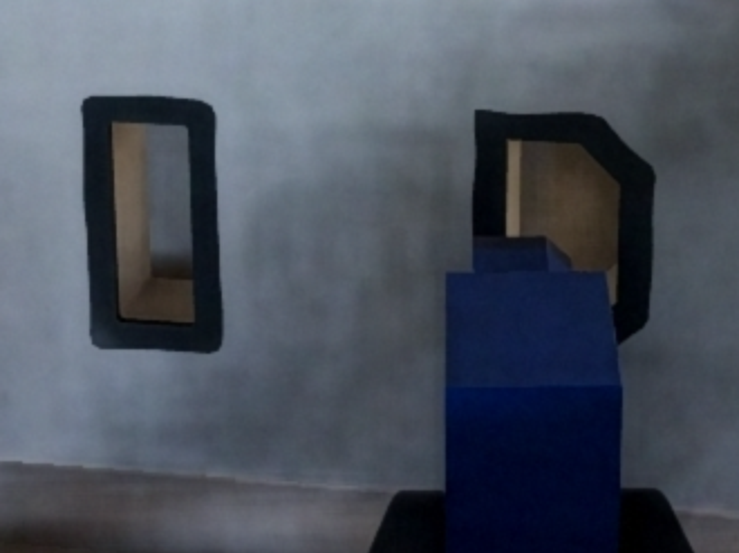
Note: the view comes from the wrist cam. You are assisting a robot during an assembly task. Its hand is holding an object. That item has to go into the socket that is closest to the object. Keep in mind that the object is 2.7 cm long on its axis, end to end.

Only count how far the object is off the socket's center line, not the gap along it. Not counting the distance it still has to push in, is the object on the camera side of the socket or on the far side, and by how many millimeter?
On the far side, 3.1 mm.

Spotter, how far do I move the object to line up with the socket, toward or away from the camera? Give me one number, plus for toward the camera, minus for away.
+3.1 mm

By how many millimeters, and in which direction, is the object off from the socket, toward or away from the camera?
3.1 mm away from the camera

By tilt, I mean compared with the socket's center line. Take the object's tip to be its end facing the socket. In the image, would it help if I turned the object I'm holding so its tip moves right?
Yes

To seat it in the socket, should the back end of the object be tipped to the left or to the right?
left

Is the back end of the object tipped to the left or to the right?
right

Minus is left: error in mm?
-1.4 mm

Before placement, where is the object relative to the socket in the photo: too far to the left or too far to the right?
It's too far to the left.

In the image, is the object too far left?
Yes

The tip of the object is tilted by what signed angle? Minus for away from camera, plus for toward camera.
+4°

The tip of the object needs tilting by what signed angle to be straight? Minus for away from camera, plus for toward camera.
-4°

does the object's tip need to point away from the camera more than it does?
yes
